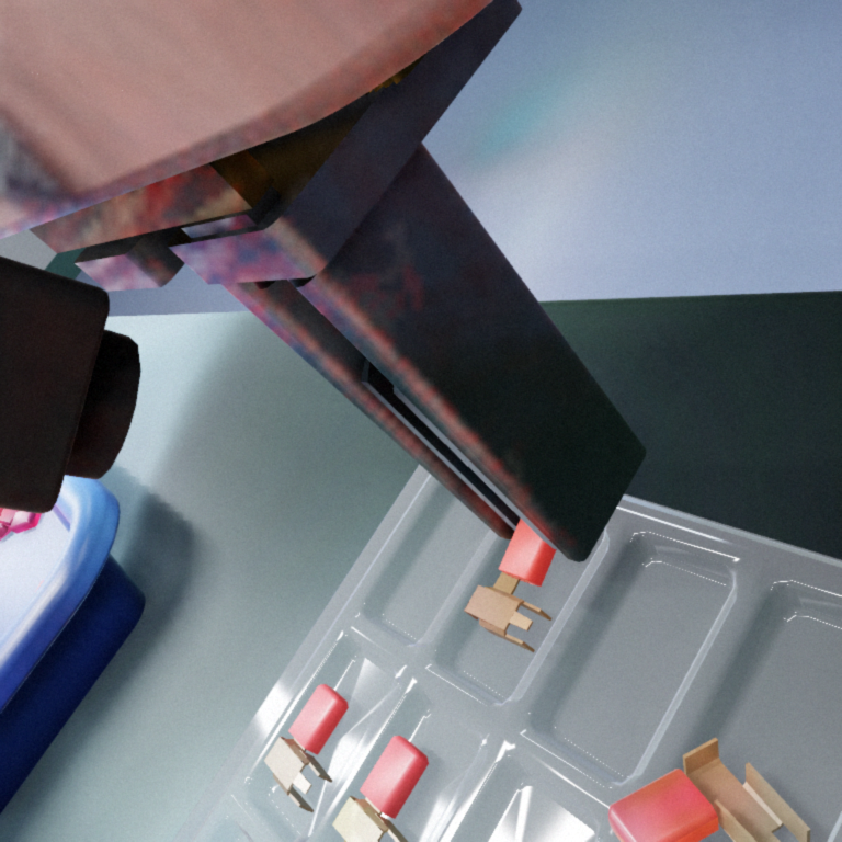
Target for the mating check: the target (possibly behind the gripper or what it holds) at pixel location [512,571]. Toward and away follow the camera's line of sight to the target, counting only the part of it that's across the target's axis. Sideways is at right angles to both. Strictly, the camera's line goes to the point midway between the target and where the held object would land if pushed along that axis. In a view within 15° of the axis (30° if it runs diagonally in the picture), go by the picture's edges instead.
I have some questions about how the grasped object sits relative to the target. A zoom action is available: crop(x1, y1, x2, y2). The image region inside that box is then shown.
crop(470, 460, 690, 680)
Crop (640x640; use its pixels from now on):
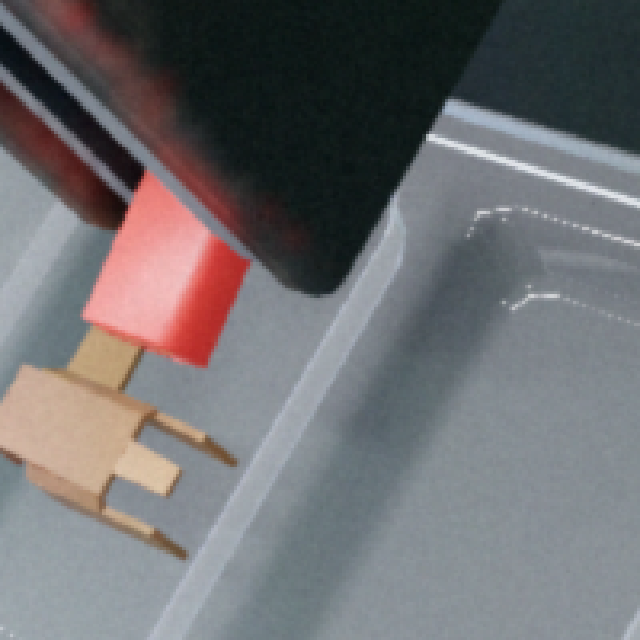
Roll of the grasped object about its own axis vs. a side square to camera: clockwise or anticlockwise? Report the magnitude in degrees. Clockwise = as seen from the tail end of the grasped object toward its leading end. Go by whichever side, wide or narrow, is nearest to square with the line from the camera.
10° anticlockwise
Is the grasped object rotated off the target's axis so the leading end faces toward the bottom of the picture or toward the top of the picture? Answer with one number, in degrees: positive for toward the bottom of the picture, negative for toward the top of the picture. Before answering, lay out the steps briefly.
Leading end at (204, 270)
10 mm back along its center line: (93, 204)
If it were straight, that would be at (105, 184)
The difference has a component of 22.4 px toward the bottom of the picture
At about 18.07 px/mm, that's 22.4 / 18.07 = 1.2 mm
Its tail end leans asin(1.2 / 10) = 7° that way, so its leading end points toward the top of the picture
Final answer: -7
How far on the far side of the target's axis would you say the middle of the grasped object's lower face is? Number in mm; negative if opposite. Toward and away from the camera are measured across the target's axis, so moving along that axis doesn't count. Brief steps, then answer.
Leading end at (204, 270), target at (122, 325)
Gap along the axis ≈ 5.1 mm
Pushed straight on, it lands at (251, 310)
Its miss has a component of 90.7 px nearer to the camera
Scale that way ≈ 12.09 px/mm
Offset = 90.7 / 12.09 = 7.5 mm
Final answer: -7.5
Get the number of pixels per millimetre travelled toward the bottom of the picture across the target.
16.4
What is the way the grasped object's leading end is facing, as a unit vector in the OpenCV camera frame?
[0.69, 0.45, 0.56]
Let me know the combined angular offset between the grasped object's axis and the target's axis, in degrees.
7
